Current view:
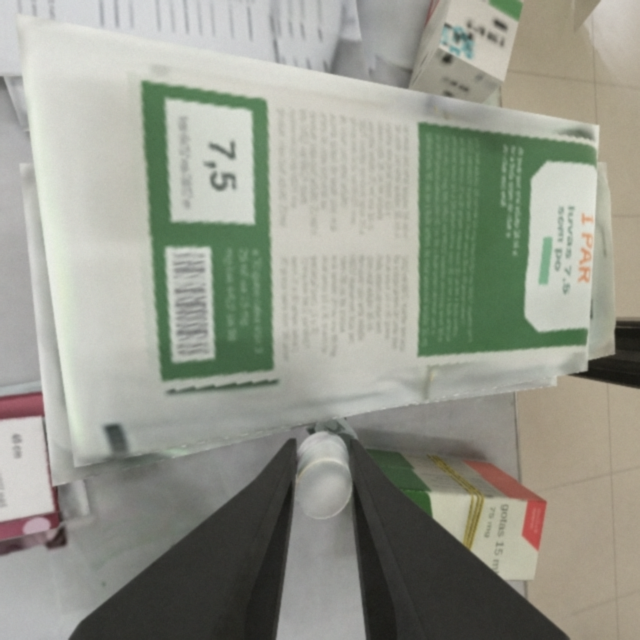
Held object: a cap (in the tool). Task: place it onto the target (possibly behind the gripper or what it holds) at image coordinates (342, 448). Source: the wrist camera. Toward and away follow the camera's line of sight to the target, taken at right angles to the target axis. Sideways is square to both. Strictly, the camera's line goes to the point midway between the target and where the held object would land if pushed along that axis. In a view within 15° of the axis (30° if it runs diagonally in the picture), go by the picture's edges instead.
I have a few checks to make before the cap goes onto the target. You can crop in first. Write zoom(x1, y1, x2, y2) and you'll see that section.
zoom(250, 380, 410, 540)
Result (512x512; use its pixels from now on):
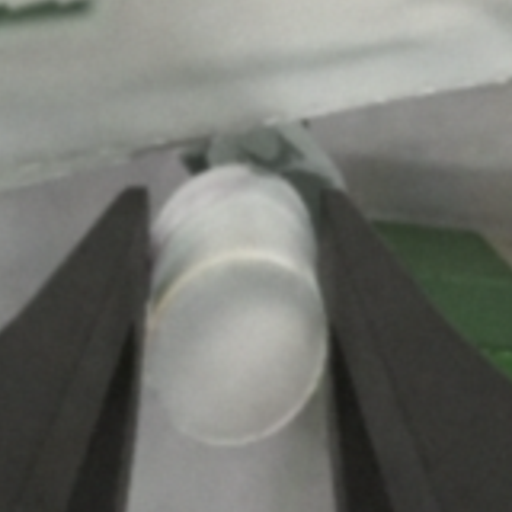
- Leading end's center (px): (229, 244)
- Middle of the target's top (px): (297, 219)
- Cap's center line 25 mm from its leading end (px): (235, 329)
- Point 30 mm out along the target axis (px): (375, 359)
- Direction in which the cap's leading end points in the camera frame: [-0.02, 0.16, 0.99]
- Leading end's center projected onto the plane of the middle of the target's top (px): (224, 229)
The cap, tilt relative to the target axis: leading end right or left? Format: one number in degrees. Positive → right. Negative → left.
+5
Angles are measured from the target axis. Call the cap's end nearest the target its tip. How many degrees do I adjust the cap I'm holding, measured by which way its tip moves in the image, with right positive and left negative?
-5°
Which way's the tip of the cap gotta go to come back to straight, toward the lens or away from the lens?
Toward
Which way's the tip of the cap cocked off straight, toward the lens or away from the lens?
Away
